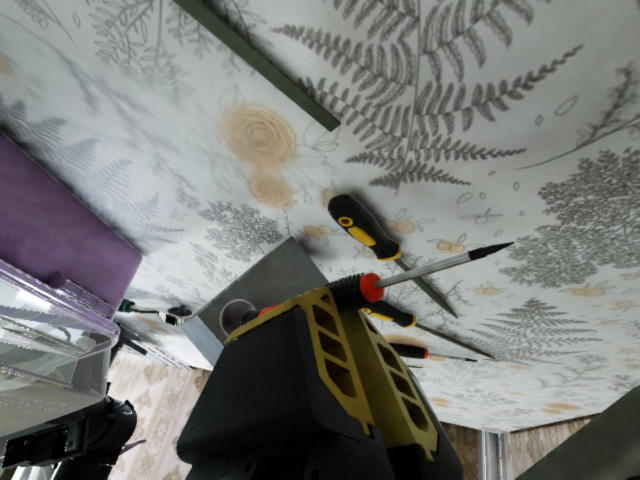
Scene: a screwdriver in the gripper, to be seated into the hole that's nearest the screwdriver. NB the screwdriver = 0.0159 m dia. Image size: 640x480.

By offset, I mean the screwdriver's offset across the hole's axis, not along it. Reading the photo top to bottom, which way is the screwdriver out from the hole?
Toward the bottom

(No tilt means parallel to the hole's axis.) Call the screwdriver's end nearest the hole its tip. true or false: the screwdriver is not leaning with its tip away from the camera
true
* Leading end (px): (251, 324)
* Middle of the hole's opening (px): (239, 319)
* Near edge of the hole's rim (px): (222, 326)
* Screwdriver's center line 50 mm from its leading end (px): (304, 308)
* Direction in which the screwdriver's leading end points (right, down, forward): [-0.62, 0.32, 0.71]
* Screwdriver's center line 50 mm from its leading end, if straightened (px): (295, 307)
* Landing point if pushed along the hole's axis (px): (245, 327)
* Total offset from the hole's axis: 5.6 mm
